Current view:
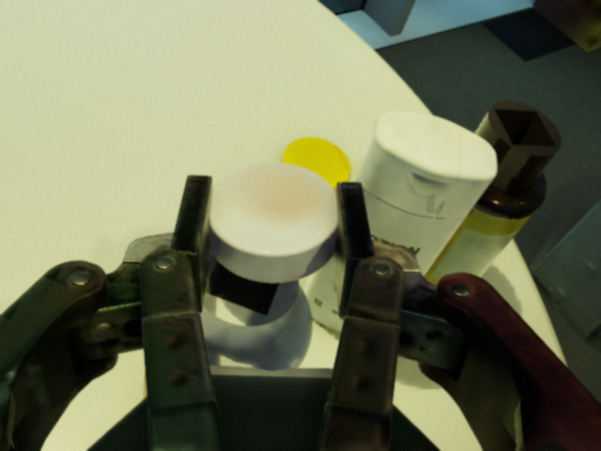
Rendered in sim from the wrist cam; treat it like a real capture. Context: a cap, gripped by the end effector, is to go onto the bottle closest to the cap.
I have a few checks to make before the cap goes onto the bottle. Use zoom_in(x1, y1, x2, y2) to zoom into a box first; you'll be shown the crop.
zoom_in(170, 140, 390, 360)
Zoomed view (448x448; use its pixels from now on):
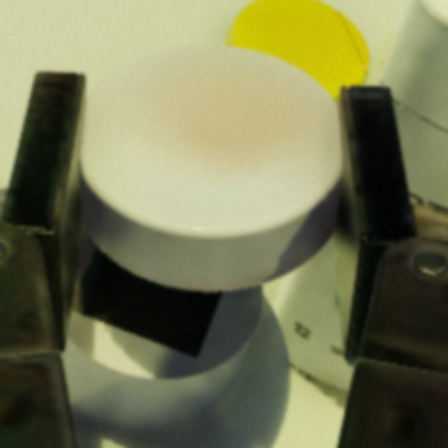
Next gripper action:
Tilt the cap's top 12° right and 4° closer to the camera, pivoting on its lower end. Move the cap 0.004 m left and 0.007 m closer to the camera. Then guide it straight on.
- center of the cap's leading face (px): (210, 190)
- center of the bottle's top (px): (155, 280)
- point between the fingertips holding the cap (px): (210, 132)
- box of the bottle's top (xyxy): [42, 191, 262, 379]
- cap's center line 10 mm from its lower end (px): (211, 142)
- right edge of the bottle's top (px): (261, 314)
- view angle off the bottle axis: 35°
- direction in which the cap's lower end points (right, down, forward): [-0.04, 0.70, 0.71]
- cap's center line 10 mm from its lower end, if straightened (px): (224, 148)
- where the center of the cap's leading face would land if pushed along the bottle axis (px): (189, 253)
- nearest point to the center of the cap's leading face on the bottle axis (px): (174, 217)
